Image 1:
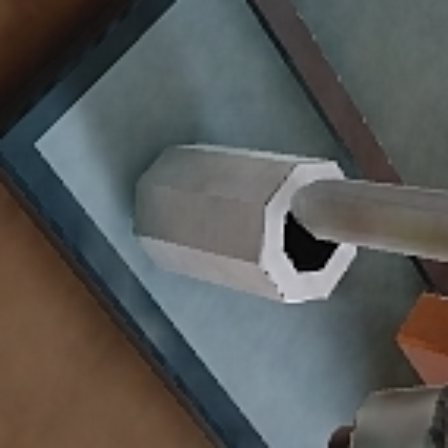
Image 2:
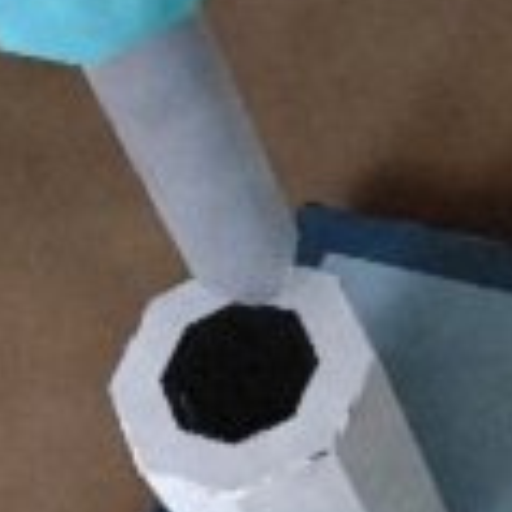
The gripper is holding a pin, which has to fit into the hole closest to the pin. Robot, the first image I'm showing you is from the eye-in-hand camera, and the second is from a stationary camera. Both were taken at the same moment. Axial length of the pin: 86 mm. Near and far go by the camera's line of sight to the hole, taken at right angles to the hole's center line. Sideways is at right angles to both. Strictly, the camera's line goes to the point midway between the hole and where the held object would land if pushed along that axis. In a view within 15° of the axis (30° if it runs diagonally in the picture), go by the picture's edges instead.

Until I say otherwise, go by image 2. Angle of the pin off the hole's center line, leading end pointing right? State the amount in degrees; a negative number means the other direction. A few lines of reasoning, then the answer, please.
Leading end at (258, 280)
30 mm back along its center line: (151, 57)
If it were straight, that would be at (144, 59)
The difference has a component of 7.8 px right
At about 14.5 px/mm, that's 7.8 / 14.5 = 0.5 mm
Its back end leans asin(0.5 / 30) = 1° that way, so its leading end points left
Final answer: -1
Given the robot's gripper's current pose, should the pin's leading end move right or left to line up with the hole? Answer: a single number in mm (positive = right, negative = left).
-5.2
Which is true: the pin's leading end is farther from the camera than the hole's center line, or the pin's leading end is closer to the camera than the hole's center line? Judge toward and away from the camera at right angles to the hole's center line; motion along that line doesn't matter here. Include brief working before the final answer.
Image 2: leading end at (258, 280), hole at (238, 370)
Image 1: leading end at (301, 204), hole at (313, 230)
Let g be the gap along the axis, d the offset away from image 2's camera, and s the offset to the right in image 2
s ≈ 5.2 mm
In image 2 it looks 5.6 mm out along the axis: 0.55 g + 0.83 d - 0.03 s = 5.6
In image 1 it looks -2.7 mm out along the axis: 0.7 g - 0.69 d - 0.19 s = -2.7
Solving: g = 2.7 mm, d = 5.2 mm
Final answer: Farther
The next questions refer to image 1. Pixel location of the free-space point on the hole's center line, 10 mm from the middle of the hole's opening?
(355, 238)
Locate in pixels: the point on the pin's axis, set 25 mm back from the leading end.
(417, 221)
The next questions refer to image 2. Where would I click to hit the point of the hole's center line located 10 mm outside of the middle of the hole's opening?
(203, 311)
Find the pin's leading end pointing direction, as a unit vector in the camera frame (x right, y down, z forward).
[0.36, 0.35, 0.86]
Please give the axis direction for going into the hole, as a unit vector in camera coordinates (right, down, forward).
[0.38, 0.35, 0.86]
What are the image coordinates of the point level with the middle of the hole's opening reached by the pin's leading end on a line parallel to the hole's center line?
(267, 296)
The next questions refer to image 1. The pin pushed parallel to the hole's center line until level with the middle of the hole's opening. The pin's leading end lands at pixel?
(290, 202)
